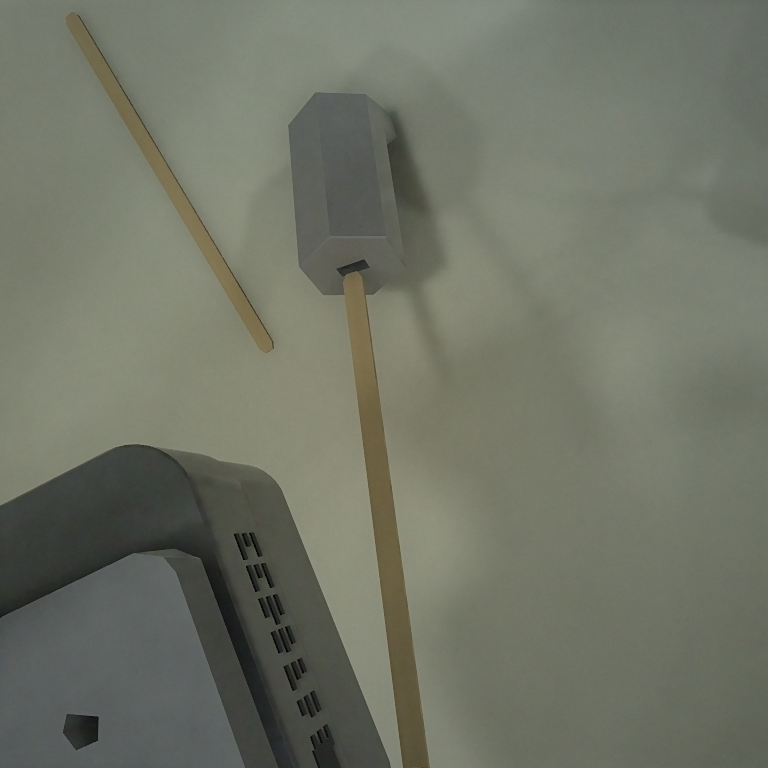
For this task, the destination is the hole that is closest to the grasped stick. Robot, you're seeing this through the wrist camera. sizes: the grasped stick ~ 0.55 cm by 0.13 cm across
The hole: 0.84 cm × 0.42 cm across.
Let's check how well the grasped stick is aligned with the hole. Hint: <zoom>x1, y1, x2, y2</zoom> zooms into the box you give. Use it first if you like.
<zoom>290, 220, 450, 380</zoom>
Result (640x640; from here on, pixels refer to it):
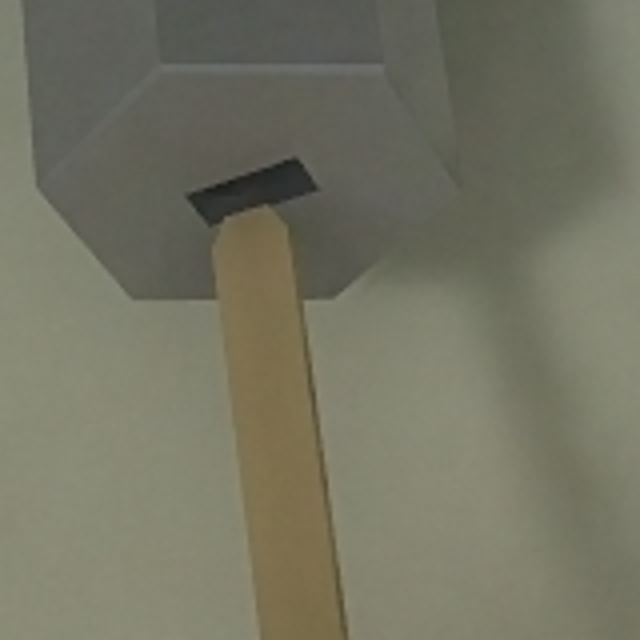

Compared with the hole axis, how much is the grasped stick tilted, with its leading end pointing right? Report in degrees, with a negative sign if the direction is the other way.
-1

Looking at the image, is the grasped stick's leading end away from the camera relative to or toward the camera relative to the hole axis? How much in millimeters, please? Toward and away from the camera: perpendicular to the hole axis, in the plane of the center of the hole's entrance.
0.4 mm away
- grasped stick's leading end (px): [249, 215]
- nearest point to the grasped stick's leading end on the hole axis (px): [254, 210]
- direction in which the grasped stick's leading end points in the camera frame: [-0.13, -0.90, 0.41]

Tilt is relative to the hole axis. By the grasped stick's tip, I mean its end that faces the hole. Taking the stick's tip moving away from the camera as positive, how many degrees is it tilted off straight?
-5°

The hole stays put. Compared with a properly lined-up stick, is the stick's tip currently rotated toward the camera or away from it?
The tip is rotated 5° toward the camera.
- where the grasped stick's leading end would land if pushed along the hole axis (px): [247, 197]
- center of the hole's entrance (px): [252, 192]
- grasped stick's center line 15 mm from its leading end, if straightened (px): [270, 398]
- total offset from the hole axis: 0.6 mm
